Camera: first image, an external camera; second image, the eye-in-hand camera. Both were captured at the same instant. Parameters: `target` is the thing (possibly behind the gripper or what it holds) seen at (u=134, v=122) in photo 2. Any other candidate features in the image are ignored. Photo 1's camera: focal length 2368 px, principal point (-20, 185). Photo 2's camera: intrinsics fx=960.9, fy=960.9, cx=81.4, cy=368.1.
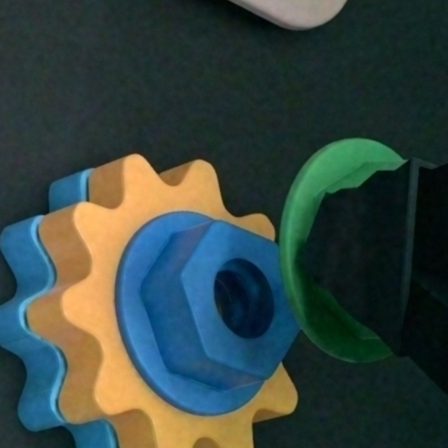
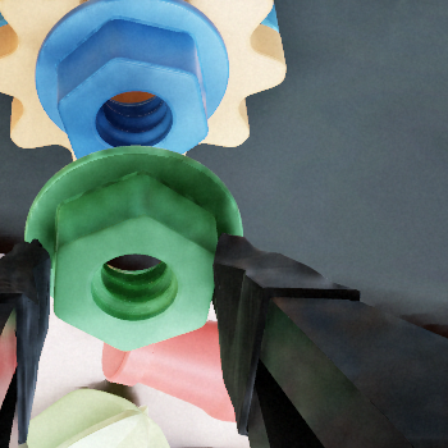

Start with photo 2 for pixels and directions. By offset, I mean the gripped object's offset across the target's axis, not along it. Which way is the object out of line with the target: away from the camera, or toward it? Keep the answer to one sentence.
It is out of line away from the camera.
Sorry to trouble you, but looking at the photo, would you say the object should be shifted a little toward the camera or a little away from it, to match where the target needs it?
toward
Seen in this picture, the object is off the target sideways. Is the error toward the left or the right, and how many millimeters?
Toward the left, 1 mm
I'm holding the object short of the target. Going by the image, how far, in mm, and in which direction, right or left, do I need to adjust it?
1 mm, right
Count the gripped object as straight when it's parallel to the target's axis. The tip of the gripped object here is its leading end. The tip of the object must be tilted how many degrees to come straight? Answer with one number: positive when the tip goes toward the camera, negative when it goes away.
+11°
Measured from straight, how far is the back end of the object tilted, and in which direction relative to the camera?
11°, toward the camera
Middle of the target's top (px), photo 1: (245, 298)
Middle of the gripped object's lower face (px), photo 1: (353, 250)
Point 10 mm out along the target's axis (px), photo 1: (289, 286)
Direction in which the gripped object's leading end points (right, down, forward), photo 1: [-0.64, 0.04, 0.77]
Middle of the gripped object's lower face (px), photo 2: (133, 237)
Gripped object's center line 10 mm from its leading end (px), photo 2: (134, 278)
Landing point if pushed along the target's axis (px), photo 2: (129, 134)
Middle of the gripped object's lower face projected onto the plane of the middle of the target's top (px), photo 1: (246, 282)
